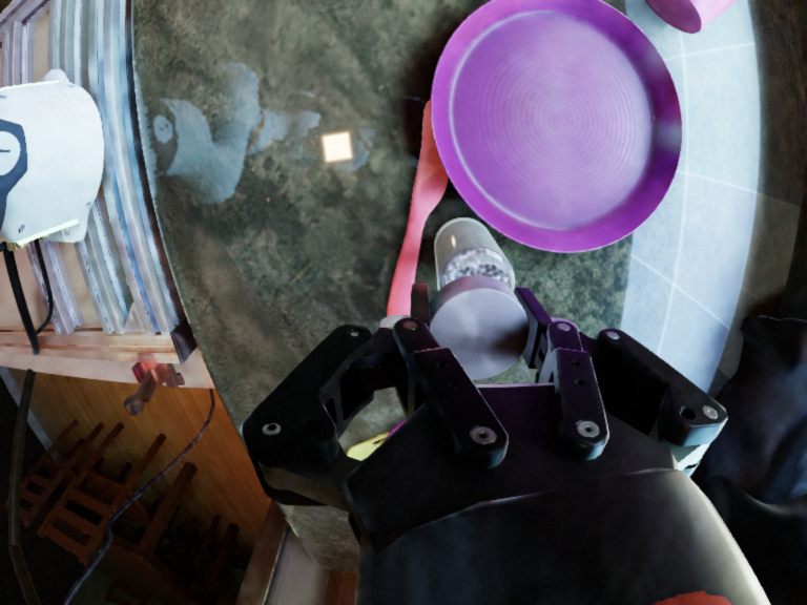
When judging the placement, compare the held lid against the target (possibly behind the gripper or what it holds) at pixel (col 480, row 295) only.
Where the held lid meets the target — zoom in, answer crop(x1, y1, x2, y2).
crop(400, 230, 550, 380)
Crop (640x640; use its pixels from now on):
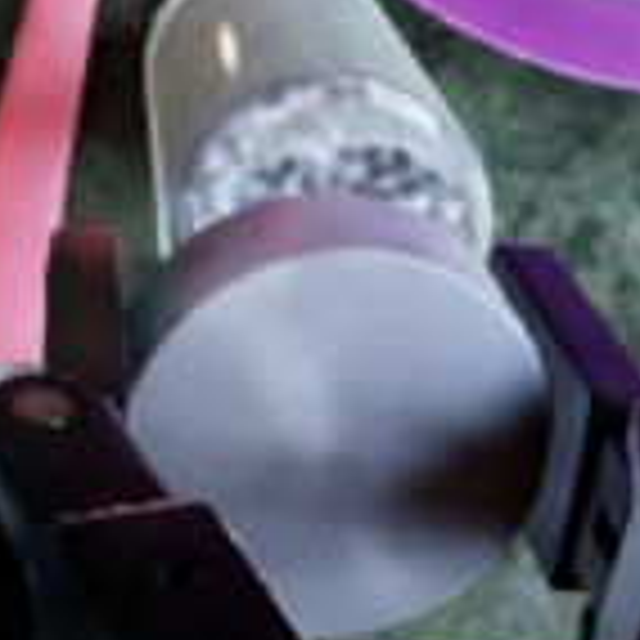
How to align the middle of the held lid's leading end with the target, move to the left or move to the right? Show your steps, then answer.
Leading end at [313, 386], target at [342, 277]
Gap along the axis ≈ 26.2 mm
Pushed straight on, it lands at [287, 282]
Its miss has a component of 54.3 px to the left
Scale that way ≈ 8.5 px/mm
Offset = 54.3 / 8.5 = 6.4 mm
Final answer: right
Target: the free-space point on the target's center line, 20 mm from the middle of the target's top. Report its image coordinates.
[368, 354]
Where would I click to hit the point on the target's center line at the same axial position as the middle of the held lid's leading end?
[377, 381]
